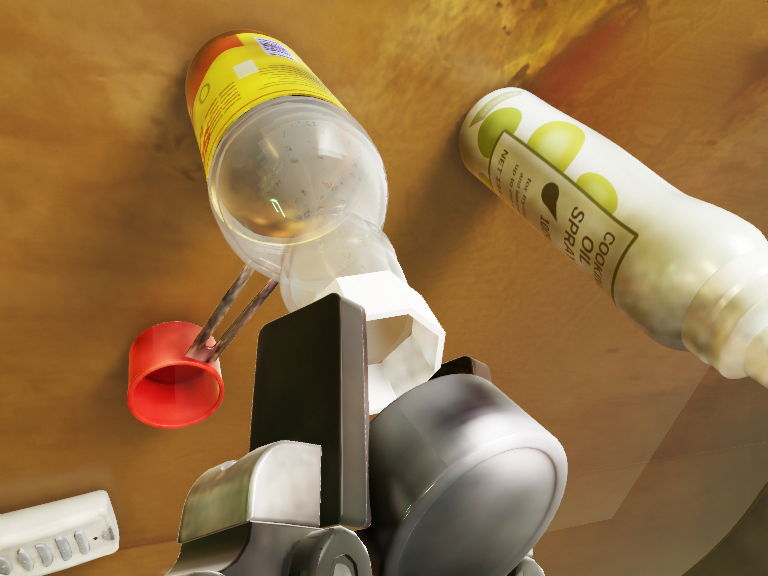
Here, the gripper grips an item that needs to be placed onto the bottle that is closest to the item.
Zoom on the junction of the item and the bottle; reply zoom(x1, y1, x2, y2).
zoom(210, 176, 610, 576)
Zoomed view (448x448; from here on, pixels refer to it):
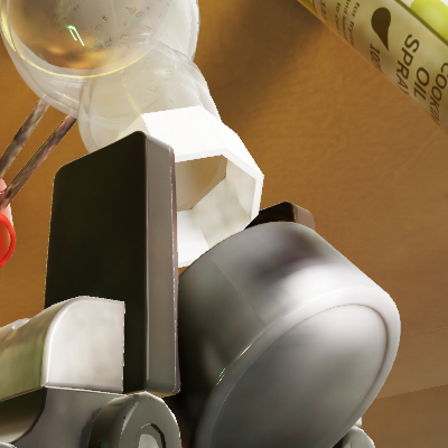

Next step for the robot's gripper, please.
Tilt the item's rear end 12 degrees left and 2 degrees away from the camera, pivoting on its leading end. Then push it straight on.
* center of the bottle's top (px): [190, 213]
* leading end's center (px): [238, 315]
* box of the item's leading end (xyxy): [136, 219, 327, 403]
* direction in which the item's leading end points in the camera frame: [-0.49, -0.43, 0.76]
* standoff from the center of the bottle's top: 24.3 mm
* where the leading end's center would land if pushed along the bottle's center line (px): [190, 212]
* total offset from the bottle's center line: 0.2 mm
